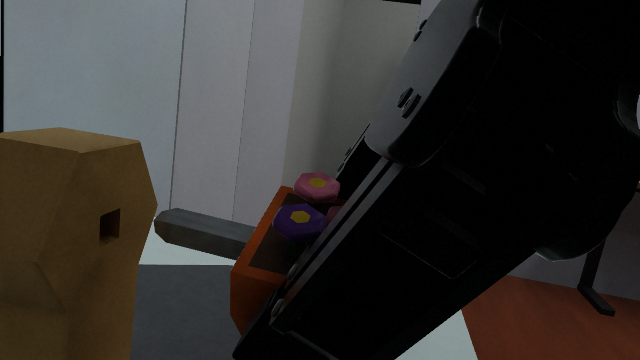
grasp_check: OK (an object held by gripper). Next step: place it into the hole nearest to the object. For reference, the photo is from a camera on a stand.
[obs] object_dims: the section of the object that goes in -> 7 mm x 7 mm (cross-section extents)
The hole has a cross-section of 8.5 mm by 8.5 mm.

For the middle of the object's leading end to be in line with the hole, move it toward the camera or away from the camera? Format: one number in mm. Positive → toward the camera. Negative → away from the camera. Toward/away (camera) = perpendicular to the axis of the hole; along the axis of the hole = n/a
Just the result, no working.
+4.1

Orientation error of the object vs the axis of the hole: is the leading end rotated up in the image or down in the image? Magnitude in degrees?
up, 3°

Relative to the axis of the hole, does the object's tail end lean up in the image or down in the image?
down

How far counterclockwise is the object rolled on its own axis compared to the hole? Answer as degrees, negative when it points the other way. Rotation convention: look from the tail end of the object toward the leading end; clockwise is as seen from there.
+21

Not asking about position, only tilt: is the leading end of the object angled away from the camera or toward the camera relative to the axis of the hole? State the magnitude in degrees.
0°

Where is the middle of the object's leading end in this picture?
(157, 221)

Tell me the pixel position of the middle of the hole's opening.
(110, 227)

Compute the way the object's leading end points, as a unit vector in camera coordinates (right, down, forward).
[-0.97, -0.22, 0.14]

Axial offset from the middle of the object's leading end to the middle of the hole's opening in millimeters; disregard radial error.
10.2 mm

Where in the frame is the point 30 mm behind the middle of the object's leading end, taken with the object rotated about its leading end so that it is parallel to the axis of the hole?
(266, 242)

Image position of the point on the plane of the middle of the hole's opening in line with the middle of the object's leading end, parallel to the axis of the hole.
(122, 214)
